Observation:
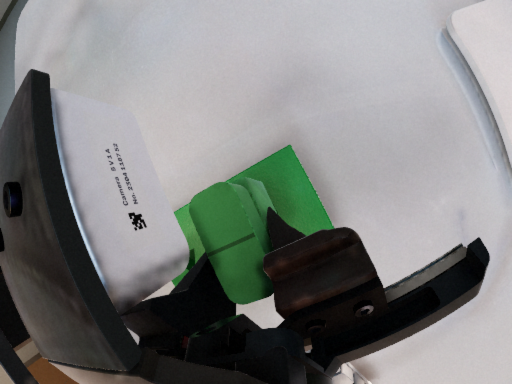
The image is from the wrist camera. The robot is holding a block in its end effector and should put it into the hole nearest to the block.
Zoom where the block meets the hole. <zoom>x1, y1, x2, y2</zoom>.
<zoom>170, 120, 350, 300</zoom>
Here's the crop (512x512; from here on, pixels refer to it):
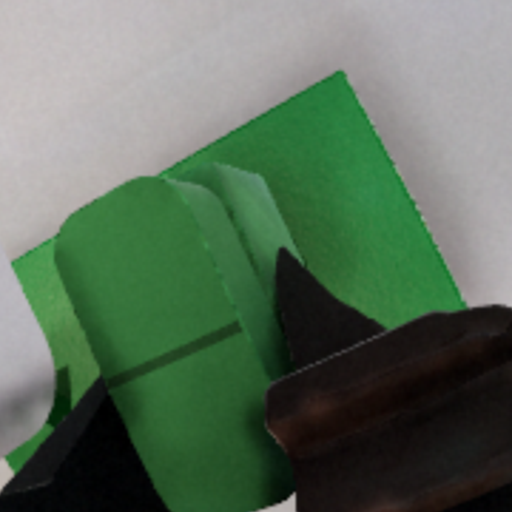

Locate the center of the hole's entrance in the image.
x=261, y=300

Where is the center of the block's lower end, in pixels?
x=260, y=315

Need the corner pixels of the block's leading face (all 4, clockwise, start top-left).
x=157, y=229, x=261, y=174, x=370, y=404, x=258, y=449

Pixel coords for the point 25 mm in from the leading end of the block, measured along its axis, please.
x=229, y=329

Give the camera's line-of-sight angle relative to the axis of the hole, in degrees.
19

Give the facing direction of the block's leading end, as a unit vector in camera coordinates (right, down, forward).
[0.28, 0.04, 0.96]

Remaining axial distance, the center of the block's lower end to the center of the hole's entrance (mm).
18.0 mm

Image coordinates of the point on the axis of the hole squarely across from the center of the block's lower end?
x=248, y=320

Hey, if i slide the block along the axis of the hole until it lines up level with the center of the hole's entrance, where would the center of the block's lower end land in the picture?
x=272, y=295

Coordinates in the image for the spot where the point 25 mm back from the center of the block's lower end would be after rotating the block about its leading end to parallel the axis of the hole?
x=238, y=349

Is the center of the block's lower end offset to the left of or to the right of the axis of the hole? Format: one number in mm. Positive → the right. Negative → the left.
2.9

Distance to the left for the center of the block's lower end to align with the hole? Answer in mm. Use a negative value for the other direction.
2.9

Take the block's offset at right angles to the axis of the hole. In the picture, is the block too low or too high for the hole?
It's too high in the picture.

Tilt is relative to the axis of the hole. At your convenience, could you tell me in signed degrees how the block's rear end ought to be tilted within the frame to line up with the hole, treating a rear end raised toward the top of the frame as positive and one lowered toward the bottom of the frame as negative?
-10°

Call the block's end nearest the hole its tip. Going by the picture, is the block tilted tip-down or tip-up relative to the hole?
tip-down

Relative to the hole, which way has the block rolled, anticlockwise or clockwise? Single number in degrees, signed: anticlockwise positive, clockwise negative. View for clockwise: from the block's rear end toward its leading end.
-1

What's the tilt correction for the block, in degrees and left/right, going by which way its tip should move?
5° left

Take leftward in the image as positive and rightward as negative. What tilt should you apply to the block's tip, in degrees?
5°
